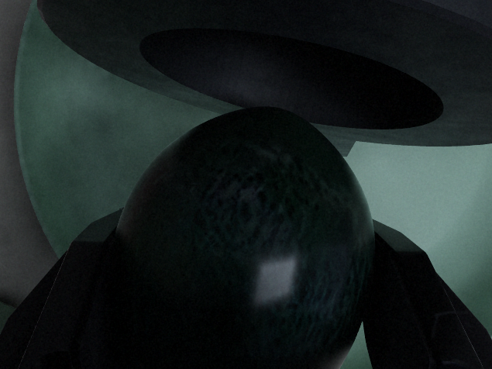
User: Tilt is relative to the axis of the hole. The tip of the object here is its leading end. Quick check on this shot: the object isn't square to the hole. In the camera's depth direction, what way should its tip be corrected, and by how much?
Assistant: Away from the camera, 11°

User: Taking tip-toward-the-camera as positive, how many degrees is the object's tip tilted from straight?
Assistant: 11 degrees

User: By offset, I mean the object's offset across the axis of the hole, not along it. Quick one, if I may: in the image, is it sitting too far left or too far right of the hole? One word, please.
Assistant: left

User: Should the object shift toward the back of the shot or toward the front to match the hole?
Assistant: Toward the front

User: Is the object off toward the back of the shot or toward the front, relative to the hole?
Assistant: Toward the back

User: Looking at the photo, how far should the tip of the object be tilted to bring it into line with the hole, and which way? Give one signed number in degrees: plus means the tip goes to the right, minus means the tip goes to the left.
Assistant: -2°

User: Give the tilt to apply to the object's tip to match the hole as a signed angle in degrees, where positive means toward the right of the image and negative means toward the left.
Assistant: -2°
